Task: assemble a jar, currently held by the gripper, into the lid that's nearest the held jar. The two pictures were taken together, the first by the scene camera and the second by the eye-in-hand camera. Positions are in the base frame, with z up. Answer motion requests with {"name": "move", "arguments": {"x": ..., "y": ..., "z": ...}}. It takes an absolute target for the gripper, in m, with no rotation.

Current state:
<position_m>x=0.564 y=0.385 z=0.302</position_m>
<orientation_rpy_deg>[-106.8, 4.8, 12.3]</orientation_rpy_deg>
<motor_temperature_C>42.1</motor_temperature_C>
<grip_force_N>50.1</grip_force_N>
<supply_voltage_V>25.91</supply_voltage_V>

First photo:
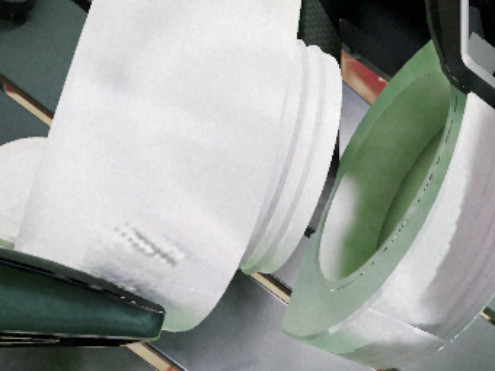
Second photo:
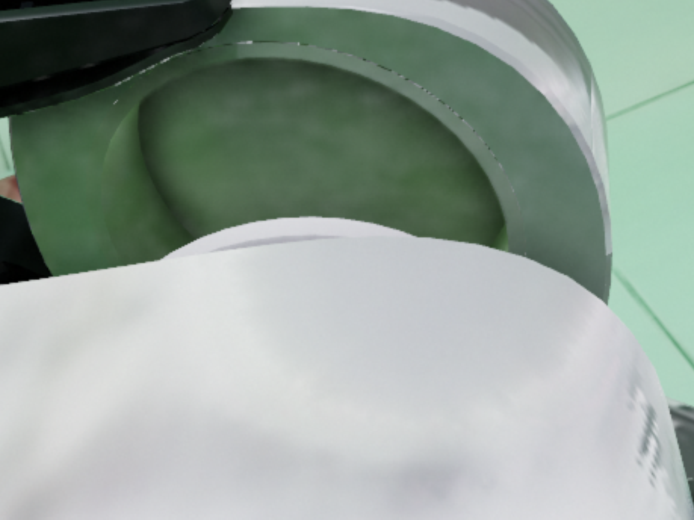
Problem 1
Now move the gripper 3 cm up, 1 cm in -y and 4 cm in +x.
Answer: {"name": "move", "arguments": {"x": 0.604, "y": 0.375, "z": 0.332}}
